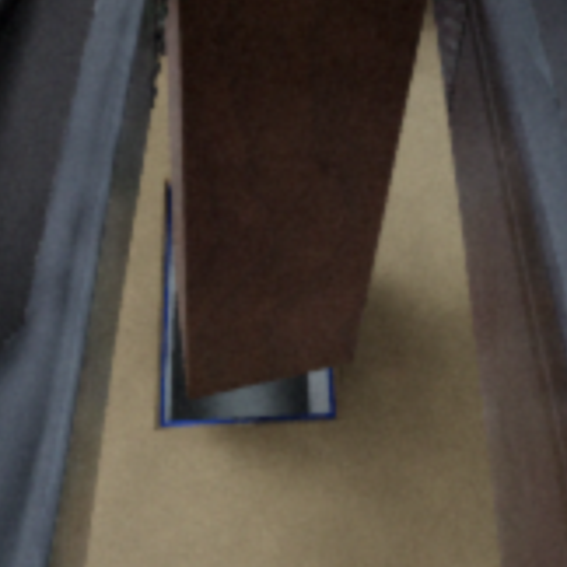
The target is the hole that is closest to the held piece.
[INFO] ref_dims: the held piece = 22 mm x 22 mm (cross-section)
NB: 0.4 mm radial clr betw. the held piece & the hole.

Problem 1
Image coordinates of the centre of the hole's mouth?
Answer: (246, 289)
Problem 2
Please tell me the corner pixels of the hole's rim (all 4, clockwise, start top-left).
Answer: (166, 179), (321, 174), (339, 418), (156, 427)
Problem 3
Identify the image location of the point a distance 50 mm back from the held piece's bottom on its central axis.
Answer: (270, 101)
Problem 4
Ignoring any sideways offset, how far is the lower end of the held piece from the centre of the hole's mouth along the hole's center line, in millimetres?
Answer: 8 mm
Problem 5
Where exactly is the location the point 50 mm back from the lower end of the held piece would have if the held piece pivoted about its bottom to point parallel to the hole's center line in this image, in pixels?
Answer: (273, 99)
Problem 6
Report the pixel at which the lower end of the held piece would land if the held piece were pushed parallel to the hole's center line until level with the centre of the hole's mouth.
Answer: (255, 317)
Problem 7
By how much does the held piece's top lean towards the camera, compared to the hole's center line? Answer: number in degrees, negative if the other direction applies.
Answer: 0
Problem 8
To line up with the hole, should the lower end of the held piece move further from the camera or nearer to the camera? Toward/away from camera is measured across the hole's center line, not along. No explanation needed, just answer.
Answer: Further
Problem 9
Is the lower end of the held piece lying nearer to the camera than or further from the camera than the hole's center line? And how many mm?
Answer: Nearer, 3 mm
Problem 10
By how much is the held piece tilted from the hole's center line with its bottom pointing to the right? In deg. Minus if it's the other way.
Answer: 0
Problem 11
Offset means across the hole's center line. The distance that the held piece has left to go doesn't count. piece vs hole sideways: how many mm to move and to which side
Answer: 2 mm, left
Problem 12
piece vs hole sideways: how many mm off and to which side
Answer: 2 mm, right
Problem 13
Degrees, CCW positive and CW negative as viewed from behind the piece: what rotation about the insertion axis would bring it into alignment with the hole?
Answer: -8°
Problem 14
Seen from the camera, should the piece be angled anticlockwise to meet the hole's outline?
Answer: No
